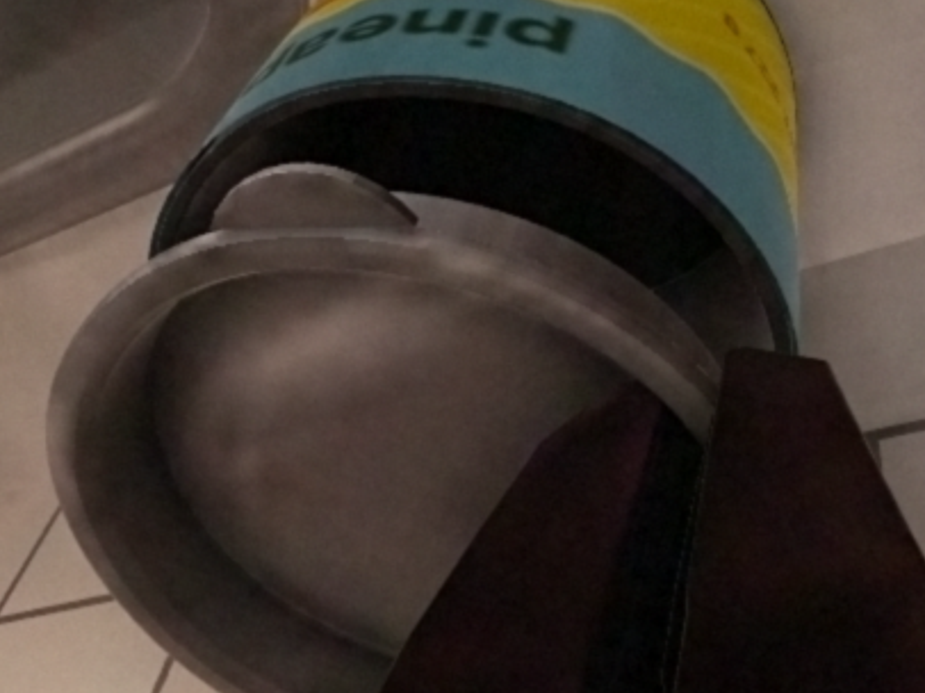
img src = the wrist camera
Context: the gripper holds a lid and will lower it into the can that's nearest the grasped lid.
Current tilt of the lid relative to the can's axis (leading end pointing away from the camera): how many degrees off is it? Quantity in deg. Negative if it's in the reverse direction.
3
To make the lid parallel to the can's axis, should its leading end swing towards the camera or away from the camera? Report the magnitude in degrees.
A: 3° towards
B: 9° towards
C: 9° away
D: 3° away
A
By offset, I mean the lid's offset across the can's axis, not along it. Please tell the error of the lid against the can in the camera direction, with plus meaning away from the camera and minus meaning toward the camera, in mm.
+4.5 mm
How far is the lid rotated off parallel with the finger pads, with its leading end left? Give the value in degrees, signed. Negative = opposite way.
-1
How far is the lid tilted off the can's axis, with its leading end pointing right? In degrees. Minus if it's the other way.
1
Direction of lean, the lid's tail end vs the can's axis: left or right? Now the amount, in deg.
1° left
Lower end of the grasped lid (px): [432, 460]
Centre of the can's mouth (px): [457, 369]
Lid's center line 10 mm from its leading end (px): [403, 540]
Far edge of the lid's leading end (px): [372, 639]
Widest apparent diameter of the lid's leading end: 635 px
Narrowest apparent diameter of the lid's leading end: 446 px
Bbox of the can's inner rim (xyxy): [166, 96, 778, 568]
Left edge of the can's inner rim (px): [163, 270]
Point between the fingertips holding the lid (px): [746, 471]
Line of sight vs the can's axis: 45°
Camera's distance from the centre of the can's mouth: 11.0 cm
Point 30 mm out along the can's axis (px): [367, 637]
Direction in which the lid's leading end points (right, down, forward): [0.22, -0.54, 0.81]
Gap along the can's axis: 7.8 mm
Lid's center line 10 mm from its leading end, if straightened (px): [404, 545]
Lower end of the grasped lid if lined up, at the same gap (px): [438, 427]
